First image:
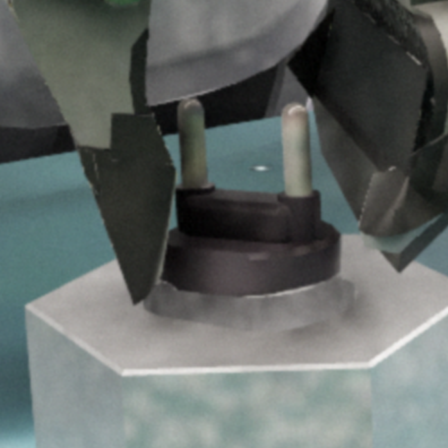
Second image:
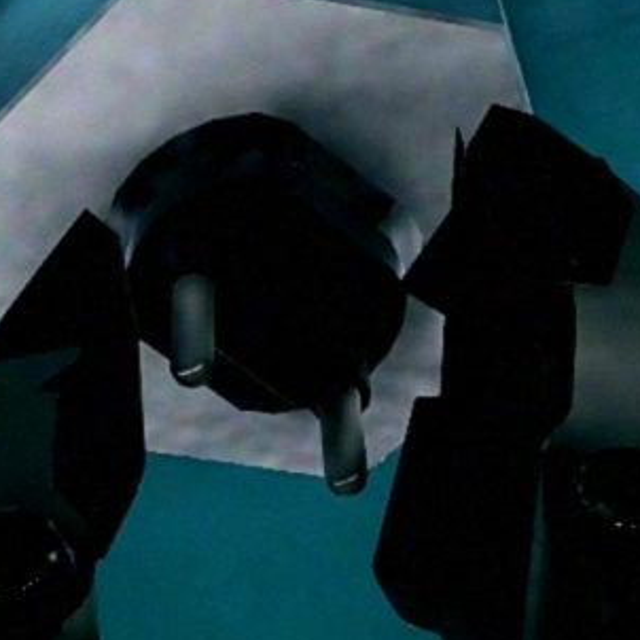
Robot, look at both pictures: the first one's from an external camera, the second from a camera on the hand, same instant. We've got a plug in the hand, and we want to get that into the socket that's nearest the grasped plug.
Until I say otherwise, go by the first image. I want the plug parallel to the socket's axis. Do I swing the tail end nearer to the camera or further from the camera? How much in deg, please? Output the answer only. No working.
4° nearer
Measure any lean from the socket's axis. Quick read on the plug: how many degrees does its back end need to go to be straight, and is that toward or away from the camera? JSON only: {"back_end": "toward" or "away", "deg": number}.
{"back_end": "toward", "deg": 4}
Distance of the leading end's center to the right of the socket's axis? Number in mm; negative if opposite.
0
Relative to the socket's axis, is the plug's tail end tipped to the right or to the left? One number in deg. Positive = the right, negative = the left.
-1
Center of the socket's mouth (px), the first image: [250, 296]
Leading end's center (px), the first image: [250, 276]
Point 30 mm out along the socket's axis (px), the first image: [242, 111]
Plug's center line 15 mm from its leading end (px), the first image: [245, 183]
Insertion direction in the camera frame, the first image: [0.04, 0.95, 0.32]
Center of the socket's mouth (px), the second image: [261, 248]
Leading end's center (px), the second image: [264, 267]
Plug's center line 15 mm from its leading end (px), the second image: [267, 351]
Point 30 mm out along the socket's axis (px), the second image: [267, 443]
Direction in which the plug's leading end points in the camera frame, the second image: [-0.03, -0.45, 0.89]
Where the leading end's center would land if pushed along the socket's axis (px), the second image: [263, 248]
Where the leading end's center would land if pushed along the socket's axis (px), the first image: [251, 296]
